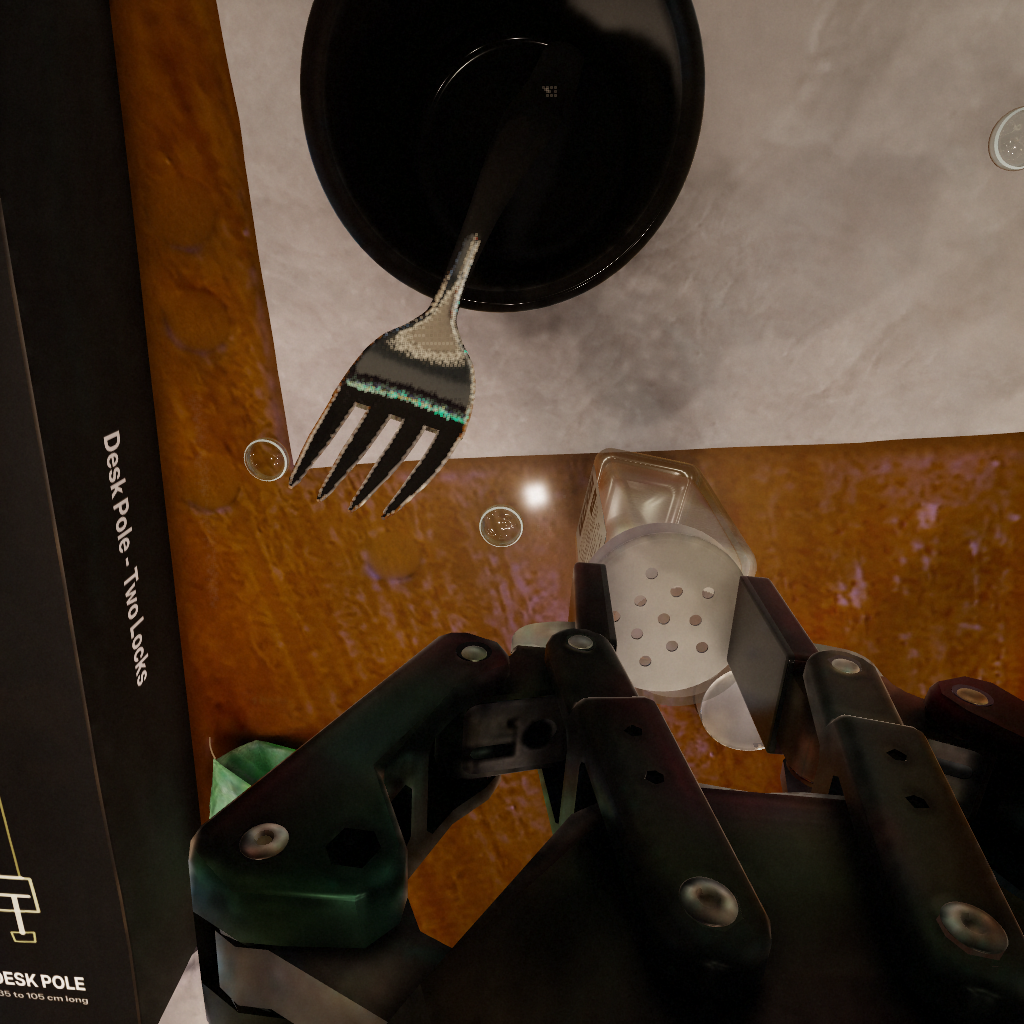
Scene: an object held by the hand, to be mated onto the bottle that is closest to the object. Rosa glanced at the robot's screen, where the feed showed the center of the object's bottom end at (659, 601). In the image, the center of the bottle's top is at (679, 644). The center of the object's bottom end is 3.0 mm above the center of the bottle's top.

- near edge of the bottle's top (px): (660, 580)
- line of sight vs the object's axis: 24°
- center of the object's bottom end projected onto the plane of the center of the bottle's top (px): (657, 595)
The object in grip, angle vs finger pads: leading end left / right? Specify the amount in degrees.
0°
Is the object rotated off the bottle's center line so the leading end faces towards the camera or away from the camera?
away
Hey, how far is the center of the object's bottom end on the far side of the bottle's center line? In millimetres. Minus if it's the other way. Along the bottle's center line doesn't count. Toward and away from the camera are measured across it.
-15.1
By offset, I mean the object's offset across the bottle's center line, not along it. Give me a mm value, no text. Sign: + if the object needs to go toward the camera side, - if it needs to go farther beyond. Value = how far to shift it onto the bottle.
-15.1
